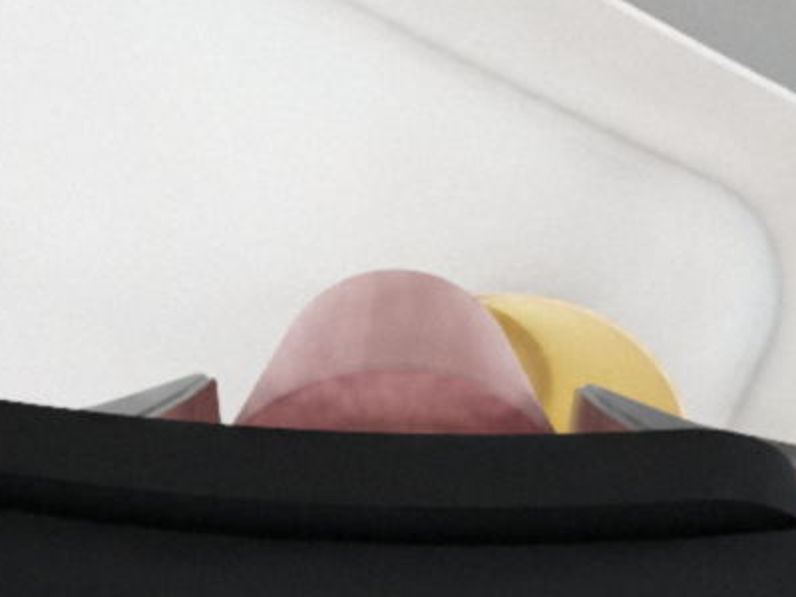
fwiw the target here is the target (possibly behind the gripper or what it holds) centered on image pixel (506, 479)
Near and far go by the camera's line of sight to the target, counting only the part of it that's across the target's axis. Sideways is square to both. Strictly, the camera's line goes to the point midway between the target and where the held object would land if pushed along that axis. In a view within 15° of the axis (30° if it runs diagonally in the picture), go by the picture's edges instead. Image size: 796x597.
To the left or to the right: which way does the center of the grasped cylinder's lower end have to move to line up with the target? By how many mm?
6.4 mm right
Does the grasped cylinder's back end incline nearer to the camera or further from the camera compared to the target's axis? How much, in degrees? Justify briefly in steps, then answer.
Leading end at (395, 382)
30 mm back along its center line: (394, 416)
If it were straight, that would be at (418, 418)
The difference has a component of 13.7 px nearer to the camera
At about 5.79 px/mm, that's 13.7 / 5.79 = 2.4 mm
Its back end leans asin(2.4 / 30) = 5° that way, so its leading end points further from the camera
Answer: 5° nearer
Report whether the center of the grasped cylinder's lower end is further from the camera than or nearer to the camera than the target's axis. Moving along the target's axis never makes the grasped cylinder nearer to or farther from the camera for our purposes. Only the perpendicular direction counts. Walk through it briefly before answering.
Leading end at (395, 382), target at (506, 479)
Gap along the axis ≈ 6.6 mm
Pushed straight in, it lands at (391, 375)
Its miss has a component of 150.3 px nearer to the camera
Scale that way ≈ 4.86 px/mm
Offset = 150.3 / 4.86 = 30.9 mm
Answer: Nearer
